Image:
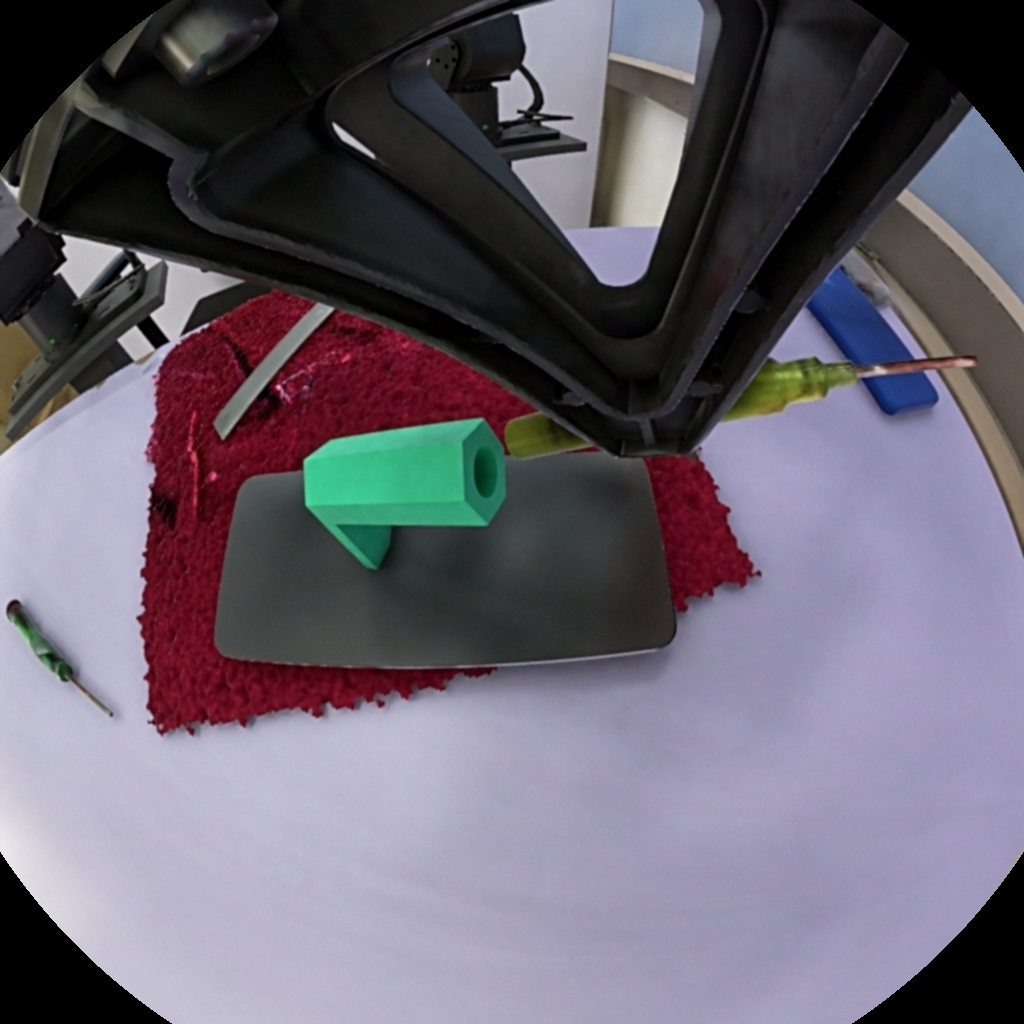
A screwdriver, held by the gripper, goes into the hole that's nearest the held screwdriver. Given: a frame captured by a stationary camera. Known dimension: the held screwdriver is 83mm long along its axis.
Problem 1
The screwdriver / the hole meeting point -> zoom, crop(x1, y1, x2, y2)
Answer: crop(430, 380, 620, 570)
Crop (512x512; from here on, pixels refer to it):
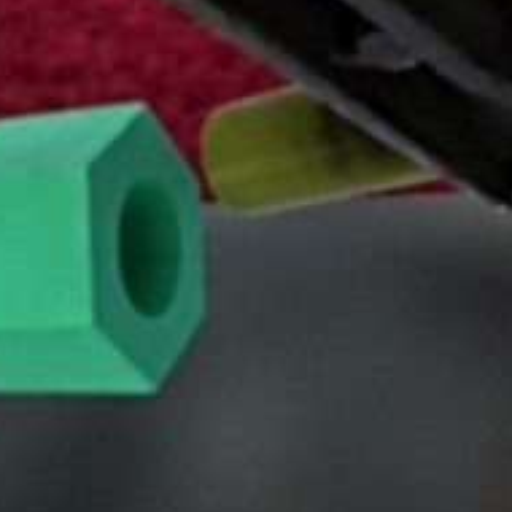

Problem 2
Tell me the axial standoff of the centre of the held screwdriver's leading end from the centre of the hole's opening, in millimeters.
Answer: 6.2 mm

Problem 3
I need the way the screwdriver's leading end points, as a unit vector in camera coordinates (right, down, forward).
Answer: [-0.80, 0.11, 0.58]

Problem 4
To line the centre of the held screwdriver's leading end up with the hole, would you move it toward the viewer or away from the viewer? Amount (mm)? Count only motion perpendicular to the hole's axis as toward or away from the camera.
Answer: Toward, 1.3 mm

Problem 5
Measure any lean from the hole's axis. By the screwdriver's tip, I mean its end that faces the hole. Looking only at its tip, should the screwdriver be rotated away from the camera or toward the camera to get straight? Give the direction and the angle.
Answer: Toward the camera, 12°

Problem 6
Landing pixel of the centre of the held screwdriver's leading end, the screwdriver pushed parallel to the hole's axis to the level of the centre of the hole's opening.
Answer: (153, 168)

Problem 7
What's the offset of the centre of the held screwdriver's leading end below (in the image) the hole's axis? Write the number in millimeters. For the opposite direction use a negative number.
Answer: -5.6

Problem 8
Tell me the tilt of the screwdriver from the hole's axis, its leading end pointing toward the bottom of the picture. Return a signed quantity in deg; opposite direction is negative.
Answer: 7

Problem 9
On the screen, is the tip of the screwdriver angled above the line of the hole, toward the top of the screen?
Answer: No

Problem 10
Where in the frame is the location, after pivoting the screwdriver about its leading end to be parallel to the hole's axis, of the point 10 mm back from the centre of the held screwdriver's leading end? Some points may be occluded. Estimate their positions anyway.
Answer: (369, 151)

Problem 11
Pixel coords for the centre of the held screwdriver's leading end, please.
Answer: (232, 161)

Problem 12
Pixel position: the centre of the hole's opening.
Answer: (151, 246)

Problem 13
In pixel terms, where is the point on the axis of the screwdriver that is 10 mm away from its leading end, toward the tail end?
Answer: (355, 132)

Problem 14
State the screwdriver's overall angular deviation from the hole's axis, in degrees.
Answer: 14°
